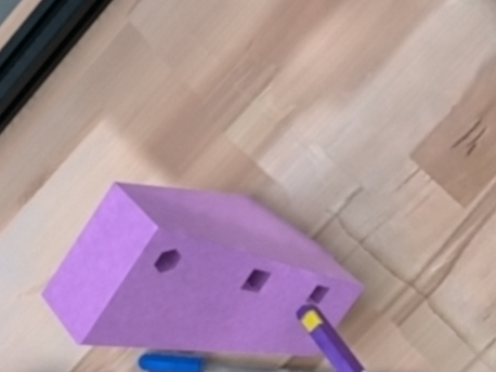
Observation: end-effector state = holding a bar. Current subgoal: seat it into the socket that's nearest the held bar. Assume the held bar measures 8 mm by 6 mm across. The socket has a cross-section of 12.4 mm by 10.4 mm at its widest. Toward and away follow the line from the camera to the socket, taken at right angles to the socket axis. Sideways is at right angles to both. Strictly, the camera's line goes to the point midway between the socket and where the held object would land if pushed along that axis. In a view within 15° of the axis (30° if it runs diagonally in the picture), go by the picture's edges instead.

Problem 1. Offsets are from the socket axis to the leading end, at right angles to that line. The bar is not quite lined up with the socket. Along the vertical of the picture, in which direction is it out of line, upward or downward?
Upward
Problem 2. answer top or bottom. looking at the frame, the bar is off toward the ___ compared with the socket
top
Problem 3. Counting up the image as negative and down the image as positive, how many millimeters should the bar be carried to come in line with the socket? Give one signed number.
+5 mm
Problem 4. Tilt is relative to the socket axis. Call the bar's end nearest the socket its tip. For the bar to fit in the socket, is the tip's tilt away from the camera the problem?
No
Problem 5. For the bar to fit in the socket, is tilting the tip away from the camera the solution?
Yes
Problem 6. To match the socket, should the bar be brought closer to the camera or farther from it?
Farther
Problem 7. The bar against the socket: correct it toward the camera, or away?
away
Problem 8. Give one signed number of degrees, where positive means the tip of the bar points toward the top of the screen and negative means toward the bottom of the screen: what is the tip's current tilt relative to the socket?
9
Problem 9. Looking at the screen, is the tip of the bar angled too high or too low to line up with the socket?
Too high
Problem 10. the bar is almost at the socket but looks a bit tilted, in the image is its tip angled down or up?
its tip is angled up.
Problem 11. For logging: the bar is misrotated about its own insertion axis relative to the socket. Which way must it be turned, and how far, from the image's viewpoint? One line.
clockwise 9 degrees
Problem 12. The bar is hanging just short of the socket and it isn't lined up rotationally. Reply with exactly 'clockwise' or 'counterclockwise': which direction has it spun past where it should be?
counterclockwise
